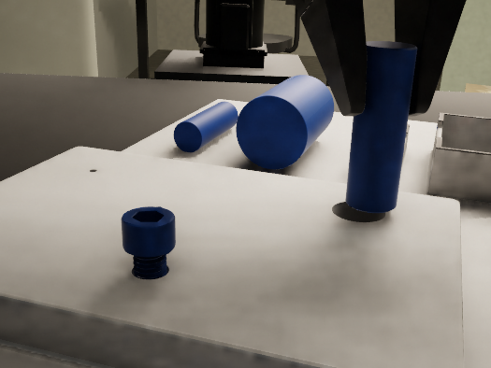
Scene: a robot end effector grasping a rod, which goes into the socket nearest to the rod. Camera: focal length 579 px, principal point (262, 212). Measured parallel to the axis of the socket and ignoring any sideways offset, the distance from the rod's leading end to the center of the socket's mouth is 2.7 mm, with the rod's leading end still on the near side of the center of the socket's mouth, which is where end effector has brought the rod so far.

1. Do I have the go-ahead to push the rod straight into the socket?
Not yet. Shift the rod 3.5 mm to the left and 0.8 mm nearer to the camera. Then guide it straight in.

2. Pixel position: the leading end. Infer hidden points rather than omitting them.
(370, 203)

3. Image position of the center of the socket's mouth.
(358, 211)

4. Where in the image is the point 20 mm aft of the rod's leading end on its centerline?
(377, 143)

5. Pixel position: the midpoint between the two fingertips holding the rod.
(388, 115)

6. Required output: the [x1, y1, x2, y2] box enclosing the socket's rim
[331, 201, 384, 222]

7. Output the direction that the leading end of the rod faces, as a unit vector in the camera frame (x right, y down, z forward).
[-0.03, 0.92, 0.40]

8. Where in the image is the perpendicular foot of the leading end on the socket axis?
(359, 203)

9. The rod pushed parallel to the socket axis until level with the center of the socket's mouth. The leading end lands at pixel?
(369, 211)

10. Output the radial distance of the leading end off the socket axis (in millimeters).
3.6
